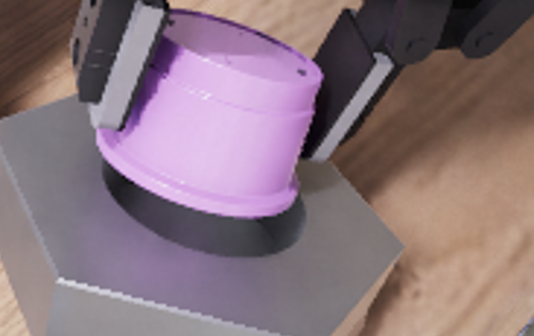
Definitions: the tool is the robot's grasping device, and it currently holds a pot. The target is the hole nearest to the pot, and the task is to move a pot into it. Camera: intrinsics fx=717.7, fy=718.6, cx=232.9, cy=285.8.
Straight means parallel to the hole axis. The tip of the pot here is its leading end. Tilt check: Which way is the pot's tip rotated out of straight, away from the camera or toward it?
The tip is rotated 7° toward the camera.
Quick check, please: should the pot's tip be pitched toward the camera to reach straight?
No
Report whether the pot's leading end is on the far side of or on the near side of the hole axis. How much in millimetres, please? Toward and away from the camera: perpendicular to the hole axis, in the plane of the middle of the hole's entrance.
2.8 mm to the far side
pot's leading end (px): (198,161)
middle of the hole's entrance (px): (207,186)
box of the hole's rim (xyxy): [102, 127, 306, 257]
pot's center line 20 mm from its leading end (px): (220,95)
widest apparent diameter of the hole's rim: 215 px
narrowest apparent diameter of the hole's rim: 114 px
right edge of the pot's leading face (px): (294,195)
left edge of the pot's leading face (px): (99,126)
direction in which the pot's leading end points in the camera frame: [-0.32, 0.79, 0.52]
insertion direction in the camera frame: [-0.31, 0.72, 0.62]
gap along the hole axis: 5.0 mm
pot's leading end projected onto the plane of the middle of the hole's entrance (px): (193,176)
